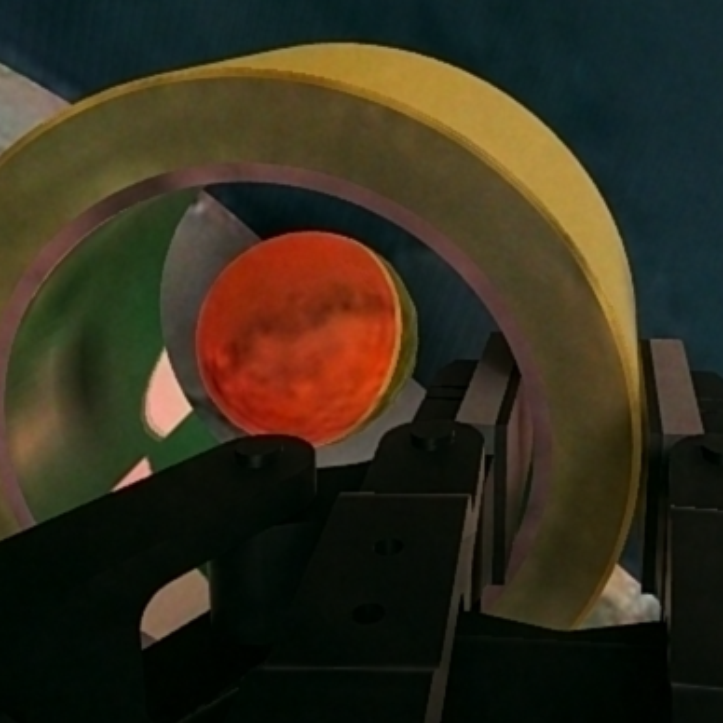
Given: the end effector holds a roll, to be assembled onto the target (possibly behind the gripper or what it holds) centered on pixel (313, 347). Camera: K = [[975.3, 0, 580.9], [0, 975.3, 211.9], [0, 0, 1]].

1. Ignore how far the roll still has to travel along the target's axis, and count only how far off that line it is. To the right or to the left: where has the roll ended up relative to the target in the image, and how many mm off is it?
To the right, 7 mm

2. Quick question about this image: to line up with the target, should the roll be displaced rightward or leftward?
It should be displaced leftward.

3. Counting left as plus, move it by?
7 mm

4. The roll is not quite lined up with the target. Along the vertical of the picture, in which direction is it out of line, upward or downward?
Upward

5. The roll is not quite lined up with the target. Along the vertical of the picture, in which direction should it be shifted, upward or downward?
Downward

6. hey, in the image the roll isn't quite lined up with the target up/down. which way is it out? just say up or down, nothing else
up

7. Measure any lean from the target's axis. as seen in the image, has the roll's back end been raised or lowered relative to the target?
it's been lowered.

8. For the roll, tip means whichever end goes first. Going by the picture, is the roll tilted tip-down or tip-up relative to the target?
tip-up

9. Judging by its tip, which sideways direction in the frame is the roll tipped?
Right

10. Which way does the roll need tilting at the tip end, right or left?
Left
